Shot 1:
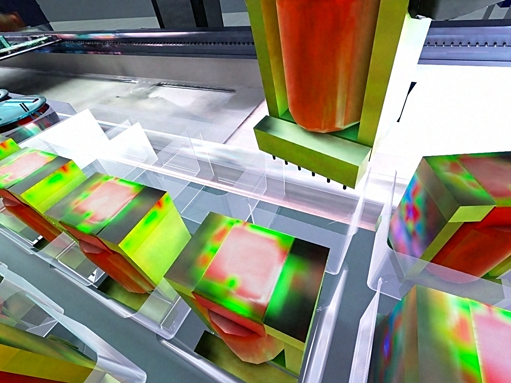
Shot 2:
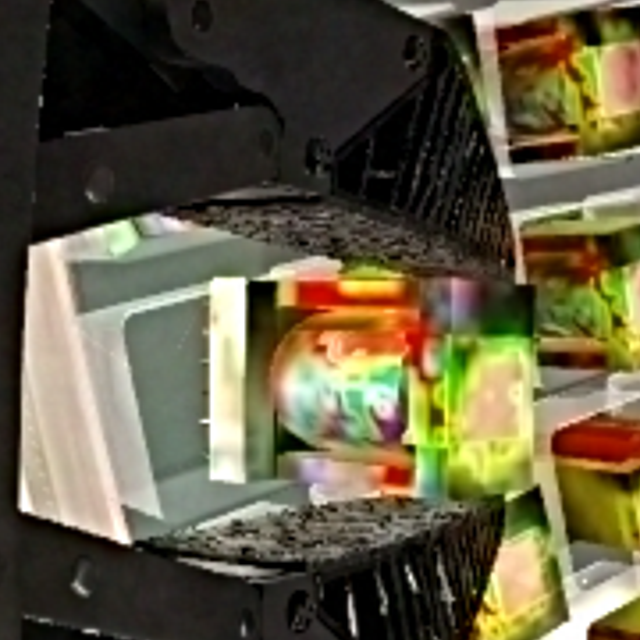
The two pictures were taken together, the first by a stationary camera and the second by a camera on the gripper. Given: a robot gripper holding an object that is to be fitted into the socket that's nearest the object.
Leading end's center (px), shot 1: (330, 141)
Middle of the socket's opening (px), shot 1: (311, 180)
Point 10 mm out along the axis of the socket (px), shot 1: (313, 160)
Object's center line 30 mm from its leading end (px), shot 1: (335, 46)
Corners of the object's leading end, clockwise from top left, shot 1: (320, 106), (390, 124), (345, 190), (272, 159)
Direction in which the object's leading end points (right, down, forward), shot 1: [0.22, 0.58, 0.79]
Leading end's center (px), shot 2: (270, 376)
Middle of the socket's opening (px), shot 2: (233, 396)
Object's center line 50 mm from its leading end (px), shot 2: (482, 387)
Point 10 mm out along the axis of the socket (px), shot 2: (259, 399)
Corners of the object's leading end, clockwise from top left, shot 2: (203, 298), (334, 303), (332, 445), (201, 456)
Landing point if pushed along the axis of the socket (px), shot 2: (222, 371)
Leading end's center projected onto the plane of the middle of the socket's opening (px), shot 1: (325, 181)
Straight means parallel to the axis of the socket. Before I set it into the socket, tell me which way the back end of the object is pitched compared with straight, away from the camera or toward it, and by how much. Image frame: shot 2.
Away from the camera by 10°
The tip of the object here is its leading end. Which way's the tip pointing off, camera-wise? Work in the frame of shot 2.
Toward the camera.
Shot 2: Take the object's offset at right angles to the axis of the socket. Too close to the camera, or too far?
Too close.
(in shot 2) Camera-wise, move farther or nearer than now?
Farther
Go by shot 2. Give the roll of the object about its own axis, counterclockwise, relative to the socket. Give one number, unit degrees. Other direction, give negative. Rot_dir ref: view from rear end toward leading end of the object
-14
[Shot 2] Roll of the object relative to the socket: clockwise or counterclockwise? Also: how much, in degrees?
Clockwise, 14°
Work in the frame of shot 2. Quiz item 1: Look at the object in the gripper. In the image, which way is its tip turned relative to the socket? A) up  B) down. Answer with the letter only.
B
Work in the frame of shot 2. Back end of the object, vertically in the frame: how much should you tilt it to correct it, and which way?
2°, down
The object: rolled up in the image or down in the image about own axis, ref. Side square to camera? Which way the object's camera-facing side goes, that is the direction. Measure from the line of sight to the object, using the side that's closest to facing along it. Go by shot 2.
Down
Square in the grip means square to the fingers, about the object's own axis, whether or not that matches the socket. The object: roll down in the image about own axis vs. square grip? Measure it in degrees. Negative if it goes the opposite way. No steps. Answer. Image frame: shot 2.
2
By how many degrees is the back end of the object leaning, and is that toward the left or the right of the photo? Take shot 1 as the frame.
4°, toward the left.
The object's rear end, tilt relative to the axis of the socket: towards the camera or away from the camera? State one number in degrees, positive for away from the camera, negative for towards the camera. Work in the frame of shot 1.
-10
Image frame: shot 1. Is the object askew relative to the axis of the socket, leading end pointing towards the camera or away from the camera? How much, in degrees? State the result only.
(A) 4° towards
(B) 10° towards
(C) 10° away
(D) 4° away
C
